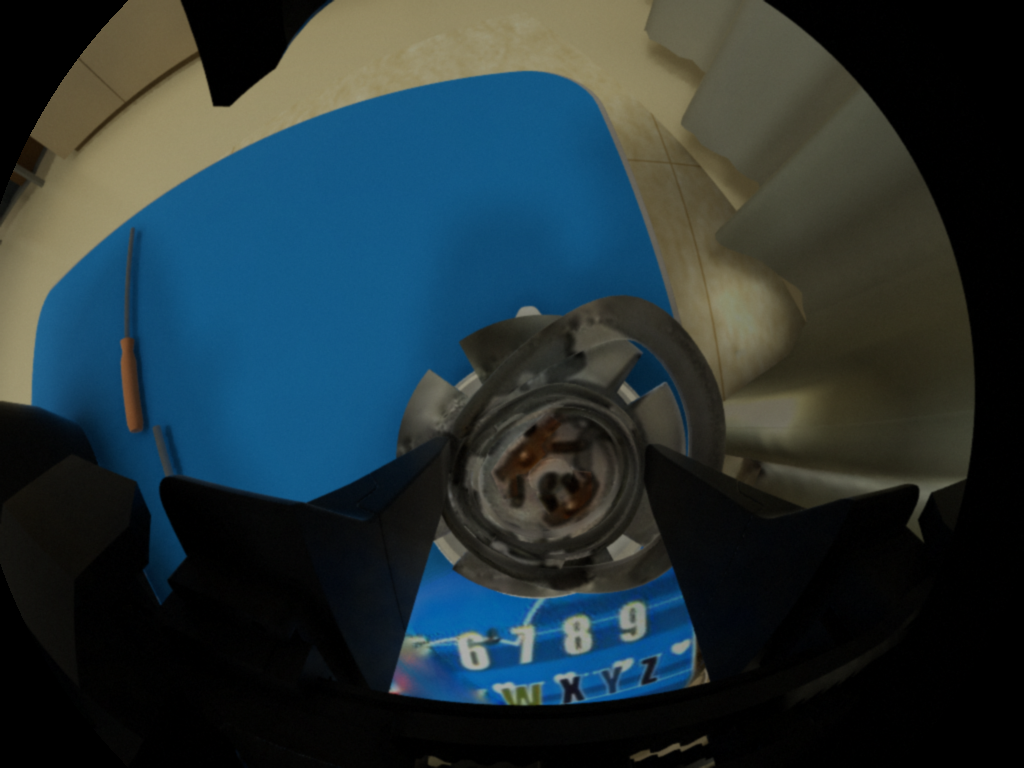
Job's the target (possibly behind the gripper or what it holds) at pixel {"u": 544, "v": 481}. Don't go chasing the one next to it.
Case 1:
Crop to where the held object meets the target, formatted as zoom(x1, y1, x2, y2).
zoom(230, 100, 820, 690)
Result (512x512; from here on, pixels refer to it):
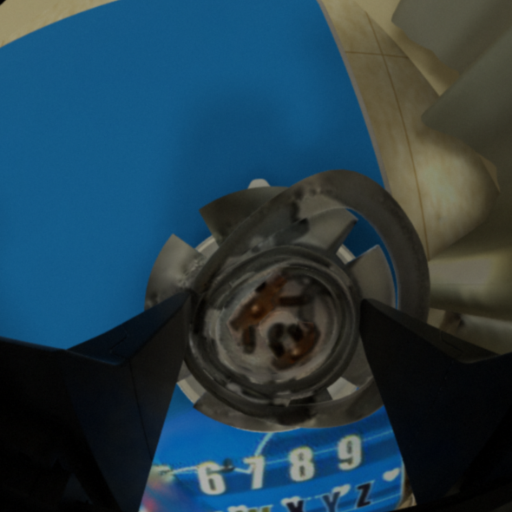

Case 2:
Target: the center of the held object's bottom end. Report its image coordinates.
(273,318)

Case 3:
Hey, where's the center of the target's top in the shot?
(272,330)

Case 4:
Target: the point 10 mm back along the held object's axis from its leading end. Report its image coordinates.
(276,325)

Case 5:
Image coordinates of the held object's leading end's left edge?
(145,316)

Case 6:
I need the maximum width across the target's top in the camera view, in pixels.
220 px

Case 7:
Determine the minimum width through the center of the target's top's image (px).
213 px

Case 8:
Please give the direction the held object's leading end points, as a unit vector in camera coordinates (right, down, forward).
[-0.01, -0.02, 1.00]

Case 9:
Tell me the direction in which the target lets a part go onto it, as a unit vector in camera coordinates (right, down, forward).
[0.00, 0.11, 0.99]

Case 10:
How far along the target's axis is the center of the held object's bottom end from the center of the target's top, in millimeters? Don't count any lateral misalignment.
Can't tell exactly from nearly end-on: about 14 to 31 mm. A side view would help.

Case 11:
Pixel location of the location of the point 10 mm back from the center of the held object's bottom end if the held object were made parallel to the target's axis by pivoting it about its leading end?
(276,321)

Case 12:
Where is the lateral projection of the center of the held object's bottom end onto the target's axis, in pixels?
(279,341)

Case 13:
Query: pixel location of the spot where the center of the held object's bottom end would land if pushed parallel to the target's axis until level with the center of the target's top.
(268,311)

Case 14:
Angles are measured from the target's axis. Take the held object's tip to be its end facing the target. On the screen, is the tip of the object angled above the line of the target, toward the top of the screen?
Yes

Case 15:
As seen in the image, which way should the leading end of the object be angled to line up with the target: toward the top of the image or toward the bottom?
bottom

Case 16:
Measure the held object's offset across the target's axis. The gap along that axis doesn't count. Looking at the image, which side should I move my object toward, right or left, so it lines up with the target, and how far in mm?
Right, 2 mm

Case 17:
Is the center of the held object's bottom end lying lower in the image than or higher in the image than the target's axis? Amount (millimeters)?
higher, 9 mm

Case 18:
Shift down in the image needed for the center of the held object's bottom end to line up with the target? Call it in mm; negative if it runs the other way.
9
